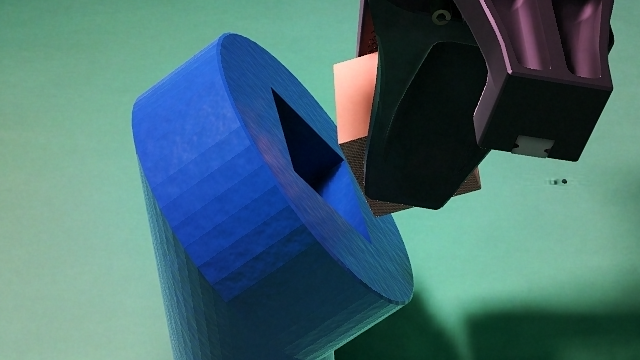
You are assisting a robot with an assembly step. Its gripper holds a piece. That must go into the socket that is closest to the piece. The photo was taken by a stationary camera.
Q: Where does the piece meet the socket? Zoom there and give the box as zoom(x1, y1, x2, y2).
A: zoom(240, 10, 510, 280)
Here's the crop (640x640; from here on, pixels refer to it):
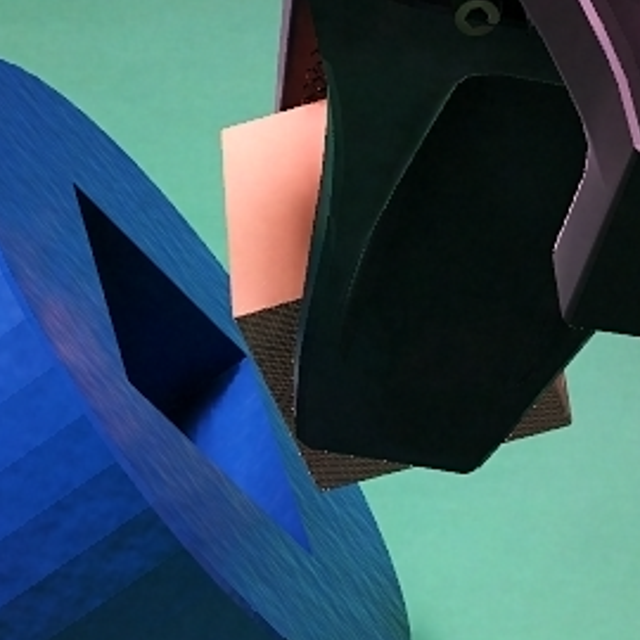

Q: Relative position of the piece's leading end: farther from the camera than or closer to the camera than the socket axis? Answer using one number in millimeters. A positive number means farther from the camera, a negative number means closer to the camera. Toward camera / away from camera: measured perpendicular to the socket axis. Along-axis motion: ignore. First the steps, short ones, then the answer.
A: Leading end at [269, 311], socket at [191, 367]
Gap along the axis ≈ 10.3 mm
Pushed straight in, it lands at [196, 361]
Its miss has a component of 7.2 px farther from the camera
Scale that way ≈ 2.21 px/mm
Offset = 7.2 / 2.21 = 3.3 mm
Answer: +3.3

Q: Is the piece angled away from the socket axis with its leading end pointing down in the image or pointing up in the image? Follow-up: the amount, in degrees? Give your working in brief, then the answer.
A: Leading end at [269, 311]
10 mm back along its center line: [354, 287]
If it were straight, that would be at [341, 261]
The difference has a component of 28.4 px down in the image
At about 8.97 px/mm, that's 28.4 / 8.97 = 3.2 mm
Its rear end leans asin(3.2 / 10) = 19° that way, so its leading end points up in the image
Answer: Up, 19°

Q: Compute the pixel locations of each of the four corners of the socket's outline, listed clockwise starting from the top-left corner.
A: [72, 180], [247, 355], [313, 558], [128, 381]

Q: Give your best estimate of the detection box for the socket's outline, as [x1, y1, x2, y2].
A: [72, 180, 313, 558]

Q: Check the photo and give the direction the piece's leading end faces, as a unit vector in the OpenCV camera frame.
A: [-0.94, 0.26, 0.22]

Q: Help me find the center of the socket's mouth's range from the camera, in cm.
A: 35.2 cm

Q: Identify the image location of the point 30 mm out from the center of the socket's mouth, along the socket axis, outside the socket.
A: [410, 217]
